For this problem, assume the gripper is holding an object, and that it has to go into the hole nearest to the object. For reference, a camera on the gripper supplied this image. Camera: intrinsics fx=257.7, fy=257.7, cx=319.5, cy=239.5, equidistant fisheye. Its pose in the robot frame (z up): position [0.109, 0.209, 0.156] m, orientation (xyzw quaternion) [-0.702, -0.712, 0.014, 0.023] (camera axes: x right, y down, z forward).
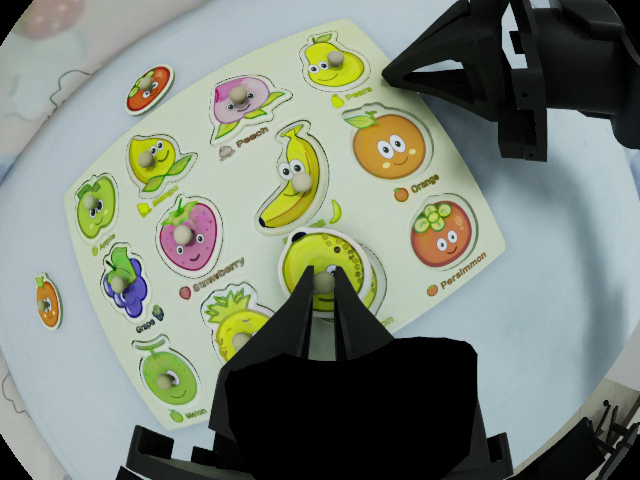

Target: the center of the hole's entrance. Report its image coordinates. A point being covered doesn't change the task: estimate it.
(344, 283)

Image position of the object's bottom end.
(324, 274)

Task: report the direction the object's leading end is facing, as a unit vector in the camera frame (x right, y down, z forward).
[0.02, -0.22, 0.98]

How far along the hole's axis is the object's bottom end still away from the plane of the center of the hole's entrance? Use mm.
Hard to tell when looking along the axis: roughly 4 to 20 mm. A side view would help.

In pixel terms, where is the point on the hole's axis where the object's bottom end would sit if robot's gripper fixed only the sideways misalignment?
(346, 285)

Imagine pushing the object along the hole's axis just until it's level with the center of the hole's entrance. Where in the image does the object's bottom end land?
(324, 272)

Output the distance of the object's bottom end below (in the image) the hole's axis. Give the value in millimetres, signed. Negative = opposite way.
-6.5

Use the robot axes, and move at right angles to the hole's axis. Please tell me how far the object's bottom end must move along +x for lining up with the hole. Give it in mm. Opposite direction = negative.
6.3

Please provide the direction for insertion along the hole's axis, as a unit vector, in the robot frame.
[0.00, 0.00, -1.00]

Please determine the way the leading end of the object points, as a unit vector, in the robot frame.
[-0.27, 0.03, -0.96]

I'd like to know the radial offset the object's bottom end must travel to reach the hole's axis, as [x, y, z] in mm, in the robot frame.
[6.3, 11.8, 0.0]

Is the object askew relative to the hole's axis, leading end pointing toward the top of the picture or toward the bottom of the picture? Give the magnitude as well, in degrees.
16° up

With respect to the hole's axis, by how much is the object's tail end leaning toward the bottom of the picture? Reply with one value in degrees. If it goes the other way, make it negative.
16

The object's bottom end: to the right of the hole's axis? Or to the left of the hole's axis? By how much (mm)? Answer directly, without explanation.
11.7 mm left

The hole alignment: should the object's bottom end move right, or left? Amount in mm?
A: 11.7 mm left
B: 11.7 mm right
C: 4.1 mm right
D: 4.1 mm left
B
